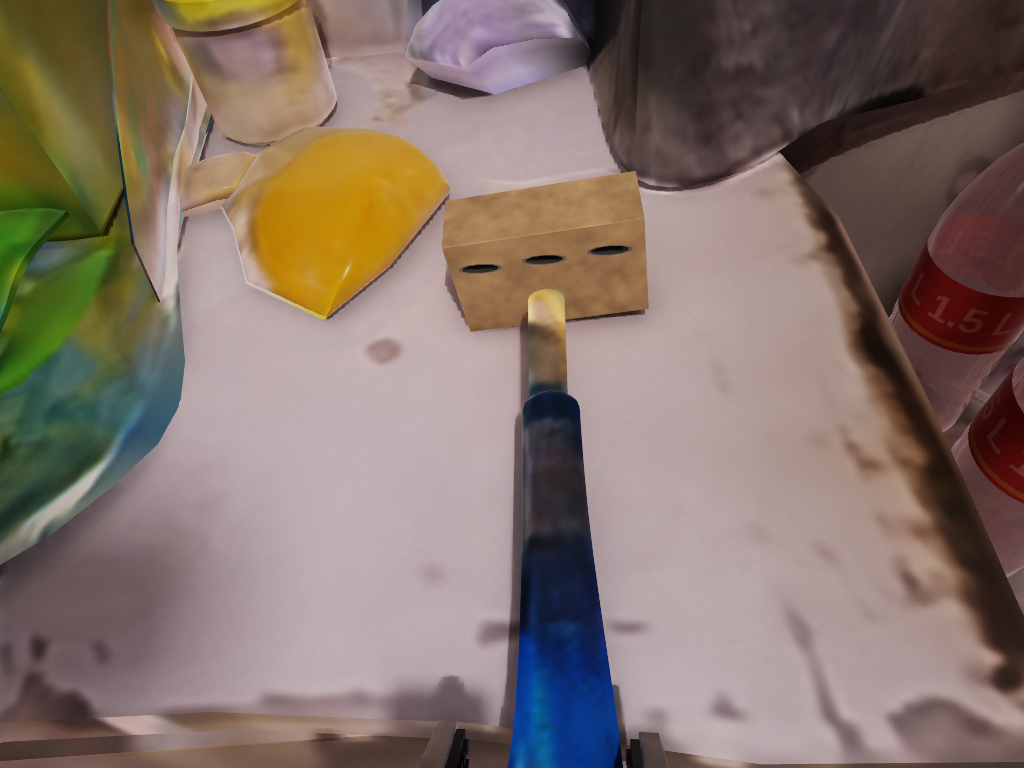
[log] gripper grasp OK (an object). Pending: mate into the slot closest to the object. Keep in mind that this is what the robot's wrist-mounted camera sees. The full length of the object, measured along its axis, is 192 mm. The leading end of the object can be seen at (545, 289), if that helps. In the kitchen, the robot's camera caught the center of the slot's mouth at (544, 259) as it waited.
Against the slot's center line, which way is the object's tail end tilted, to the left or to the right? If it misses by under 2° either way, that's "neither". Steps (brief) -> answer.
Leading end at (545, 289)
50 mm back along its center line: (548, 402)
If it were straight, that would be at (551, 399)
The difference has a component of 2.3 px to the left
At about 3.14 px/mm, that's 2.3 / 3.14 = 0.7 mm
Its tail end leans asin(0.7 / 50) = 1° that way, so its leading end points to the right
Final answer: neither
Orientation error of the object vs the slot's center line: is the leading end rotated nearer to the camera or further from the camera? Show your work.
If it were straight, the object would be seen about 44° from end-on
It's seen about 46° from end-on
Its tail end leans 46 - 44 = 2° further from the camera, so its leading end points nearer to the camera
Final answer: Nearer
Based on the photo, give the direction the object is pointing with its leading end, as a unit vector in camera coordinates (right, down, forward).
[0.01, -0.80, 0.60]
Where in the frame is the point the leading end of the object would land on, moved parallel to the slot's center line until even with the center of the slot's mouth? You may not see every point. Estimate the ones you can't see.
(544, 261)
